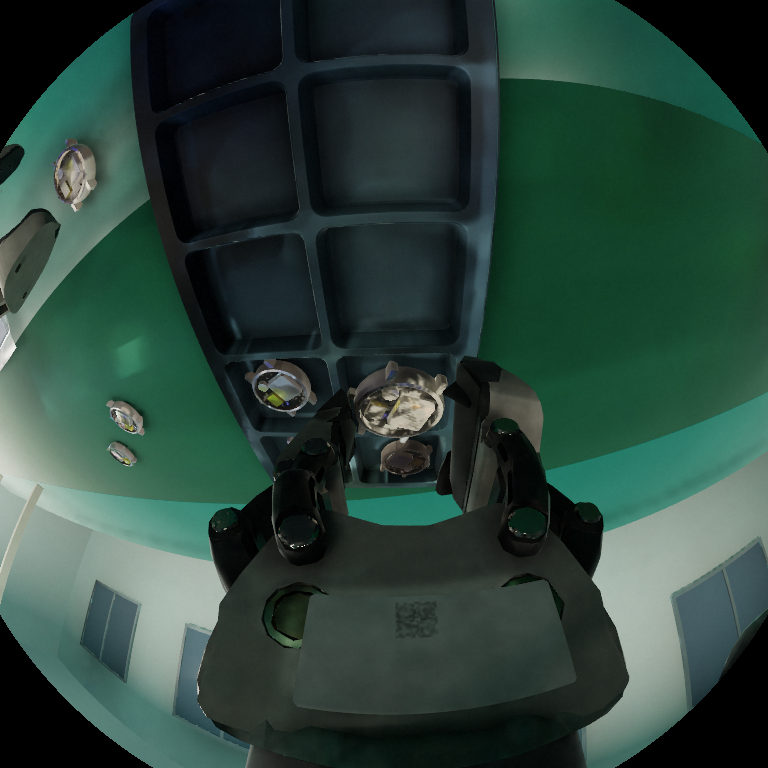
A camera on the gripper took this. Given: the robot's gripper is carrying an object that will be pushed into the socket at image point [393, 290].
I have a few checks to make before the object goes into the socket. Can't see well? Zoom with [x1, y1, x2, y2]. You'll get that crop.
[280, 190, 640, 550]
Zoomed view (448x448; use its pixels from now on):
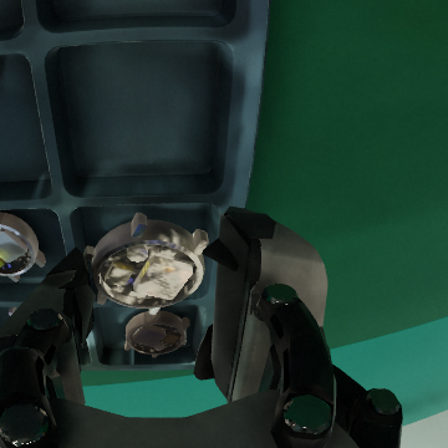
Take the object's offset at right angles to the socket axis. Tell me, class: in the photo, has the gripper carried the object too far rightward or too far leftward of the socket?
It has carried it too far rightward.
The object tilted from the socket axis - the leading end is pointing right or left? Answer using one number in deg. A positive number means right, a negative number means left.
-1
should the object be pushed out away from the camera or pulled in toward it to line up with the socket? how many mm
pulled in toward the camera, 32.9 mm
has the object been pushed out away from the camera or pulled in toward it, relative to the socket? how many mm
pushed out away from the camera, 32.9 mm
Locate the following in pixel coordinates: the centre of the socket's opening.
(141, 125)
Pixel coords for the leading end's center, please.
(147, 255)
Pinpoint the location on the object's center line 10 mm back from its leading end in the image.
(148, 279)
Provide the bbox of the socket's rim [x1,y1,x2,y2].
[43, 42, 233, 197]
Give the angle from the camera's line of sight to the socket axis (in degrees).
24
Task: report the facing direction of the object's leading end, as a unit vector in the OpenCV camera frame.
[0.00, -0.72, 0.69]
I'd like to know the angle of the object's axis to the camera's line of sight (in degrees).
49
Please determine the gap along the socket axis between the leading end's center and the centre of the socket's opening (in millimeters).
33.3
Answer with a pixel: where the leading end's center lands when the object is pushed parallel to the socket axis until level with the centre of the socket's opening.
(145, 198)
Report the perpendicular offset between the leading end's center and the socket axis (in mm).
32.9
